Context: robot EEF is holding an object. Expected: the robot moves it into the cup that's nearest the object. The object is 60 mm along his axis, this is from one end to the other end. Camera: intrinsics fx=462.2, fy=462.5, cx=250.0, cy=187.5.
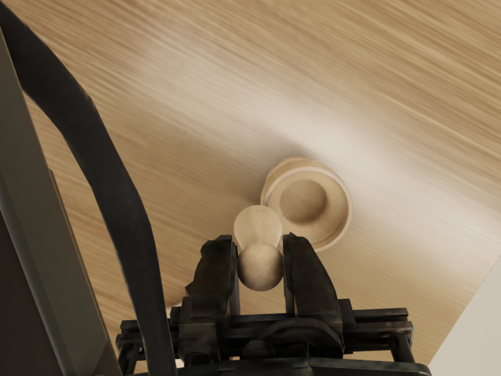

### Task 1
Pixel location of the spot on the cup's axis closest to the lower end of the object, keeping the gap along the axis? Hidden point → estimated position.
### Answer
(309, 213)

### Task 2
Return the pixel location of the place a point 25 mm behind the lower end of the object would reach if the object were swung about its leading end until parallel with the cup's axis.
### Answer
(258, 244)

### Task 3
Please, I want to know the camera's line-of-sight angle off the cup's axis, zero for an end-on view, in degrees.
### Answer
17

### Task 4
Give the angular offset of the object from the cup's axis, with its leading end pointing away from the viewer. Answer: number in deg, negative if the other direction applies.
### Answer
-1

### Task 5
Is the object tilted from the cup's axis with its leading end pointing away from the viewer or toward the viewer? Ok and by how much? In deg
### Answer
1° toward

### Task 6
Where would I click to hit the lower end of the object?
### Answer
(257, 228)

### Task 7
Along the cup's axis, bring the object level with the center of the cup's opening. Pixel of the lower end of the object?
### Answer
(257, 225)

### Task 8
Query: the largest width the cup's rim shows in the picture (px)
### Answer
81

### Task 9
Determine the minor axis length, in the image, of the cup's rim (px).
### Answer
77

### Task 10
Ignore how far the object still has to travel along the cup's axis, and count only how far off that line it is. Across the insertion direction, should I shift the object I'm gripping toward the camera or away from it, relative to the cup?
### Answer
I should shift it toward the camera.

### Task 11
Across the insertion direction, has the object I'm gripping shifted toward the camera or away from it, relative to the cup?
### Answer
It has shifted away from the camera.

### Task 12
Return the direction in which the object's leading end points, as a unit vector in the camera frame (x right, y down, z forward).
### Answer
[-0.01, -0.23, 0.97]

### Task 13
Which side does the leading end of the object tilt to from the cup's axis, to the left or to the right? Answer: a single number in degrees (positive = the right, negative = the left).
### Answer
0

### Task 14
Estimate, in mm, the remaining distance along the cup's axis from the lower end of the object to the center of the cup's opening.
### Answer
5.2 mm

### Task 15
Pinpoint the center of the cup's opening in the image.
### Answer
(307, 210)
